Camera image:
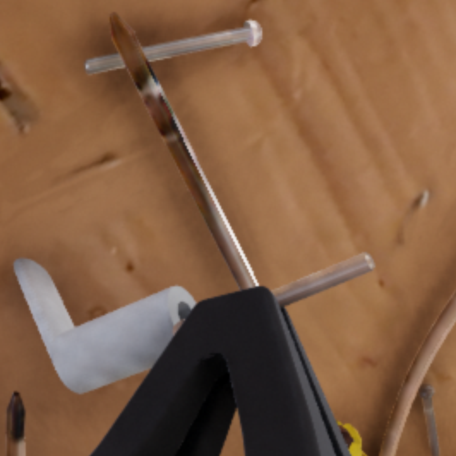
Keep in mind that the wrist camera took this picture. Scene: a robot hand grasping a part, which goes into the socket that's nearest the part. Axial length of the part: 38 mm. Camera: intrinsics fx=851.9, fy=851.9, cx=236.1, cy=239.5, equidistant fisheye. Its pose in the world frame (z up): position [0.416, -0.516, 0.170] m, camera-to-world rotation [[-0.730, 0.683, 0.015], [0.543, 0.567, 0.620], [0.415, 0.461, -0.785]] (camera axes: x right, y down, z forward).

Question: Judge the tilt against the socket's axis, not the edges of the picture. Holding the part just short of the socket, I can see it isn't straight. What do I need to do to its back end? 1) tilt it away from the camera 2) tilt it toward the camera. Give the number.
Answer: 2

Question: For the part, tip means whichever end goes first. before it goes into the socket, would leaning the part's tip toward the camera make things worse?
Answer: yes

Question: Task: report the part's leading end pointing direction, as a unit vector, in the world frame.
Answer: [0.91, -0.07, -0.42]

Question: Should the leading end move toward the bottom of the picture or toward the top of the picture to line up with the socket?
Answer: Up

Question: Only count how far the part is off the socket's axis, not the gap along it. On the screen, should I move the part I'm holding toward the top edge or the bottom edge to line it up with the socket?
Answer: top

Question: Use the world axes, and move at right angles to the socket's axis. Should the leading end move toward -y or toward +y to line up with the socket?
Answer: +y

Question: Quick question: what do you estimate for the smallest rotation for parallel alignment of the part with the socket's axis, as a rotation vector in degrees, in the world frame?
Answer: [1, 3, 2]

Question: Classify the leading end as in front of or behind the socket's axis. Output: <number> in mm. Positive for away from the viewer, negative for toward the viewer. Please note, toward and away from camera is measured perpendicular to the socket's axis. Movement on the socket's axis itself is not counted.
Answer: -7.7

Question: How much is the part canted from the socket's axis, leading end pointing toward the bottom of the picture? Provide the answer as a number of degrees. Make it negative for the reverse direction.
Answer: 1

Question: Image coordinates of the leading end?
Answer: (177,339)

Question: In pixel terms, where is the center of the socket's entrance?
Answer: (187,317)

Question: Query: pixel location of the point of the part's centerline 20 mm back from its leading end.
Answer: (276,298)

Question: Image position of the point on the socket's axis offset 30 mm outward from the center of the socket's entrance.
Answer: (330,259)

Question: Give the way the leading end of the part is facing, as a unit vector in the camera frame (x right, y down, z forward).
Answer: [-0.87, 0.39, 0.30]

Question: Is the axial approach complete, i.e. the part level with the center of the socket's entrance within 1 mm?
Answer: Yes

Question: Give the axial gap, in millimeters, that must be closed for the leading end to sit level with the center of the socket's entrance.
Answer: 0.3 mm

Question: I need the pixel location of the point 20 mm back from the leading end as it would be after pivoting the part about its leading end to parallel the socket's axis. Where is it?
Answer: (274,300)

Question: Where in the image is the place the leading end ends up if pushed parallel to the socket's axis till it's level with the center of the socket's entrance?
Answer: (175,339)
